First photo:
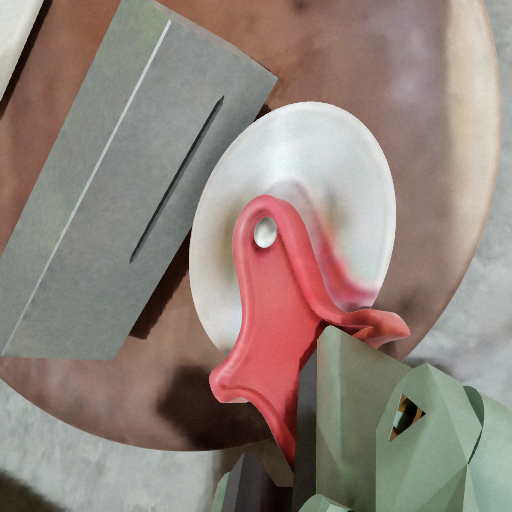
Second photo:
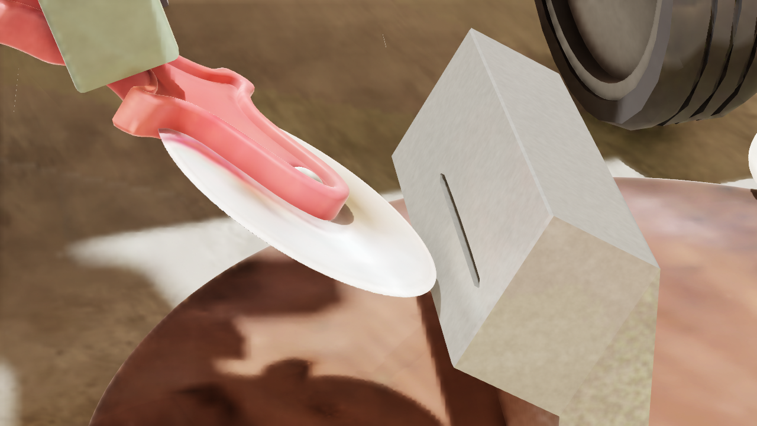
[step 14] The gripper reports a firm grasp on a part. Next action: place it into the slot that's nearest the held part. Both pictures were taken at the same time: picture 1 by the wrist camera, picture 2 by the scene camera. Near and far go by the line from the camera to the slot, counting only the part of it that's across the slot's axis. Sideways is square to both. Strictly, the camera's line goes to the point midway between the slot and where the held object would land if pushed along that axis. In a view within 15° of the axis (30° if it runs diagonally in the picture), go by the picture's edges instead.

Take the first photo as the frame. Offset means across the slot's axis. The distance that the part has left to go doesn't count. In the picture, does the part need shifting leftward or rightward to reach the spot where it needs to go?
It needs shifting leftward.

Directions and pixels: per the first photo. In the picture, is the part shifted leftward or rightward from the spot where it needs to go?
It's shifted rightward.

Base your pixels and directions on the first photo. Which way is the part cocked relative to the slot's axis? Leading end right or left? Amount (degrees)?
right, 3°

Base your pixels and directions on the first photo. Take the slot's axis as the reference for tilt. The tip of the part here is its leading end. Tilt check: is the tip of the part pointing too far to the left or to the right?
right
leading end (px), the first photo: [216, 164]
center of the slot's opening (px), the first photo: [173, 184]
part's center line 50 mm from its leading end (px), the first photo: [304, 270]
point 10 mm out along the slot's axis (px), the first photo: [188, 202]
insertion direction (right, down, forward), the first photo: [-0.51, -0.59, 0.63]
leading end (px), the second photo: [435, 267]
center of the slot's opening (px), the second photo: [459, 226]
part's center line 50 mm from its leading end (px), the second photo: [242, 163]
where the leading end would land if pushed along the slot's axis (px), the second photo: [450, 274]
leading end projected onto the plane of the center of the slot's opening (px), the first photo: [210, 157]

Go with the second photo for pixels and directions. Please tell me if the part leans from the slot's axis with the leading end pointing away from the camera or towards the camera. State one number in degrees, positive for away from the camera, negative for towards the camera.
-1
